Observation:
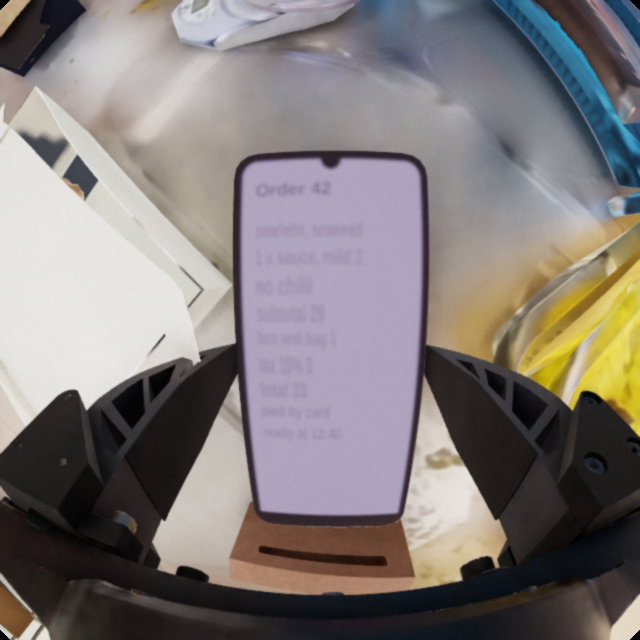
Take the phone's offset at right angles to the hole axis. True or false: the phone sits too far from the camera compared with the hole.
False
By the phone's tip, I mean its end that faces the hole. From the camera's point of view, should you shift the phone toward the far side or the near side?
The far side
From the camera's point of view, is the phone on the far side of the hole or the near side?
The near side
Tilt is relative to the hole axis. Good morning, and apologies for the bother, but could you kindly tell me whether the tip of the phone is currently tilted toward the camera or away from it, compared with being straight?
Away
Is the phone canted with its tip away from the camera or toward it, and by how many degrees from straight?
Tip away from the camera, 3°
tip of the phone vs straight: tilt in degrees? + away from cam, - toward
+3°
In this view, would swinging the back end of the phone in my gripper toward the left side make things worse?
Yes
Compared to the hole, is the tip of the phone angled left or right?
Right.
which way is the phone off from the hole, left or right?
left
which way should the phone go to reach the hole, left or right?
right
